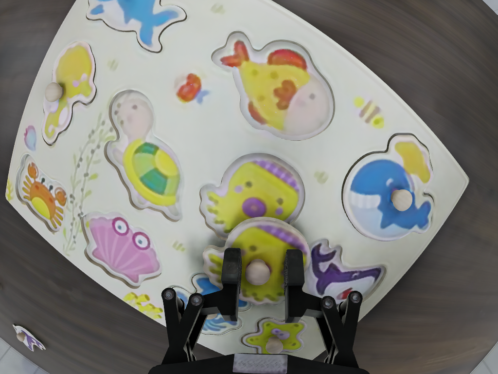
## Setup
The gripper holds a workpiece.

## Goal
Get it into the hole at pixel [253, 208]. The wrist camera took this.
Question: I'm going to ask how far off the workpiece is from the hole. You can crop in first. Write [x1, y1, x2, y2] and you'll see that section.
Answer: [100, 100, 370, 370]
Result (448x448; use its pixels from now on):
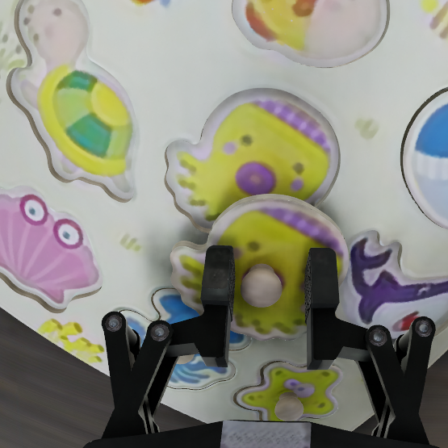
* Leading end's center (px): [261, 275]
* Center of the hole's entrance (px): [255, 179]
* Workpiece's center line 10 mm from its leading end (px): [260, 293]
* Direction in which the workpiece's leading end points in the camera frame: [0.05, -0.30, 0.95]
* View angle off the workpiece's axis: 36°
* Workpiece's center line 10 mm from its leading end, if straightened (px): [261, 292]
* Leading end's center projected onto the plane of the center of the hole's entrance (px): [260, 256]
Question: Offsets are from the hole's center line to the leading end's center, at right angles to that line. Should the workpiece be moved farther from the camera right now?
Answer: No
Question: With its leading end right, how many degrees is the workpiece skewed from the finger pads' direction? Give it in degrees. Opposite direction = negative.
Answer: 0
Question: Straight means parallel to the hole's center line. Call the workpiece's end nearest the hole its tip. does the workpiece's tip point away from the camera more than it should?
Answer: no
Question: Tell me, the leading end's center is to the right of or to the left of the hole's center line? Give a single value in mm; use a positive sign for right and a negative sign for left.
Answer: 1.7
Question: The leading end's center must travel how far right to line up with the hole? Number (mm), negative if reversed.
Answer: -1.7
